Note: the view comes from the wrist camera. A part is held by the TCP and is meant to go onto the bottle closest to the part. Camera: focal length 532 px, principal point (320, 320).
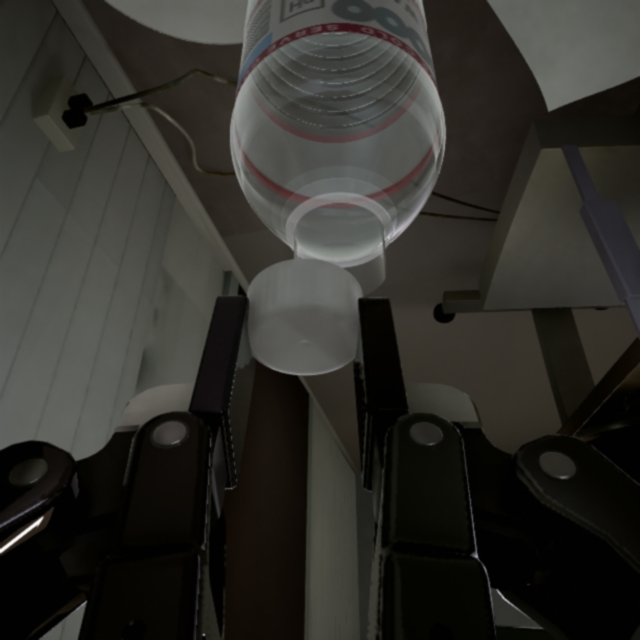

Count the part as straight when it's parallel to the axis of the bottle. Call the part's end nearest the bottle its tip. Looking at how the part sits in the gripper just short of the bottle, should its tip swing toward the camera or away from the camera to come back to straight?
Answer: Its tip should swing 7° toward the camera.

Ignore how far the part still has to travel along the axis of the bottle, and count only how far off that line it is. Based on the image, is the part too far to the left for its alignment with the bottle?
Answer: Yes

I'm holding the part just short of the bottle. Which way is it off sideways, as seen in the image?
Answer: Left.

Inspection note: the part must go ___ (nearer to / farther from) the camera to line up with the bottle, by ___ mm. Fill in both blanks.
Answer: Farther from, 3.5 mm
